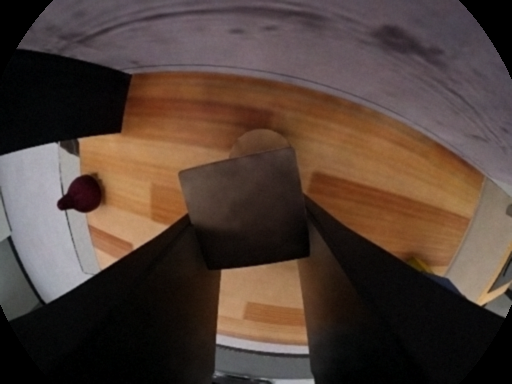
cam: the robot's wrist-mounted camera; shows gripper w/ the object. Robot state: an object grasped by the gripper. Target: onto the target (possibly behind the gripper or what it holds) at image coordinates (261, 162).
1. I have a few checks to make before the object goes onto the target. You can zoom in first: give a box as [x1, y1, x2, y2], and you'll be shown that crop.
[120, 90, 340, 310]
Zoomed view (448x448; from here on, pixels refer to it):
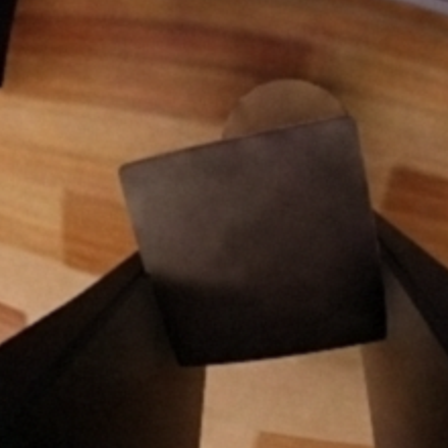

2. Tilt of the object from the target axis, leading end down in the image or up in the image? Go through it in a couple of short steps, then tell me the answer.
Leading end at (264, 229)
10 mm back along its center line: (258, 251)
If it were straight, that would be at (256, 257)
The difference has a component of 5.8 px up in the image
At about 7.33 px/mm, that's 5.8 / 7.33 = 0.8 mm
Its back end leans asin(0.8 / 10) = 5° that way, so its leading end points down in the image
Answer: down

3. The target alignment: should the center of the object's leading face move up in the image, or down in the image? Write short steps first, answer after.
Leading end at (264, 229), target at (288, 148)
Gap along the axis ≈ 26.8 mm
Pushed straight on, it lands at (277, 184)
Its miss has a component of 36.8 px down in the image
Scale that way ≈ 4.65 px/mm
Offset = 36.8 / 4.65 = 7.9 mm
Answer: up

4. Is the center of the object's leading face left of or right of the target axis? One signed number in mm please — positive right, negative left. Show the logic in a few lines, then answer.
Leading end at (264, 229), target at (288, 148)
Gap along the axis ≈ 26.8 mm
Pushed straight on, it lands at (277, 184)
Its miss has a component of 11.4 px left
Scale that way ≈ 4.75 px/mm
Offset = 11.4 / 4.75 = 2.4 mm
Answer: -2.4

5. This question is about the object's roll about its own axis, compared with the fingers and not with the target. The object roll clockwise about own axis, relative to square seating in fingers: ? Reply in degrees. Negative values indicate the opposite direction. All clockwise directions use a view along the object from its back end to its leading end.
-7
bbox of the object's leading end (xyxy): [151, 114, 372, 324]
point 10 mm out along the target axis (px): (286, 156)
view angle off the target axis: 9 deg
